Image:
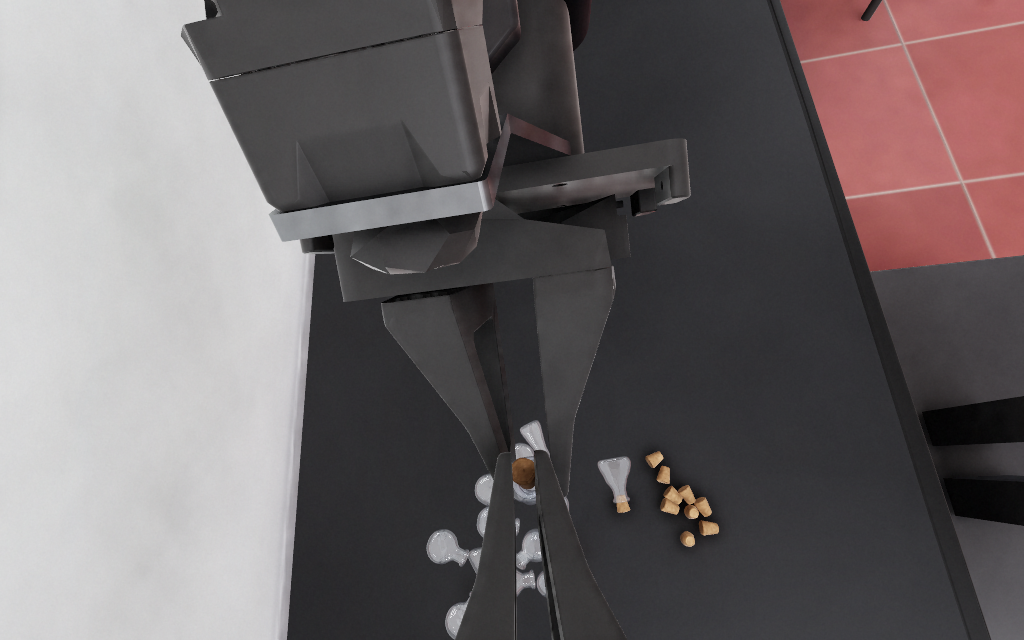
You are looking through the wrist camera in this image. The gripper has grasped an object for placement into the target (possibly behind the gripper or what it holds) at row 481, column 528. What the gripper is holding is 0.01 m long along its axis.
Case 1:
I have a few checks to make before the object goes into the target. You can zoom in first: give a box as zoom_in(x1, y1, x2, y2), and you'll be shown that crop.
zoom_in(470, 440, 570, 540)
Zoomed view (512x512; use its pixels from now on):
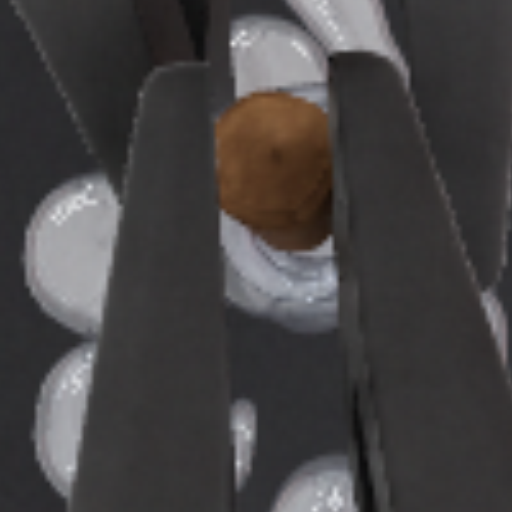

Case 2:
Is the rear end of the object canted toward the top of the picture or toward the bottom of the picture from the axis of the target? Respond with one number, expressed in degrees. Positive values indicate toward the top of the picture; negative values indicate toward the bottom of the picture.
18

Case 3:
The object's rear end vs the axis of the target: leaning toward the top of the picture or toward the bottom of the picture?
up

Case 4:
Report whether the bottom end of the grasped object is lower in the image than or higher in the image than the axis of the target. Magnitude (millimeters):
higher, 0.3 mm

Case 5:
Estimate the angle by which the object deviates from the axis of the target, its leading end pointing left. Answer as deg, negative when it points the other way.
-2
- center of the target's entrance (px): (298, 211)
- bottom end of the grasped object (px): (298, 210)
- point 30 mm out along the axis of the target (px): (213, 236)
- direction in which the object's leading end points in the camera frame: [0.20, 0.57, 0.80]

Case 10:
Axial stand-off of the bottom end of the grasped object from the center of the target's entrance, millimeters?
Can't tell exactly when looking along the axis: probably 1 to 17 mm. A side view would settle it.
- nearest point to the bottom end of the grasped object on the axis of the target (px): (288, 214)
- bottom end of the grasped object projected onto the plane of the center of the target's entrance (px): (308, 207)
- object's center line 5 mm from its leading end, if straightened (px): (286, 213)
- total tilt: 18 deg
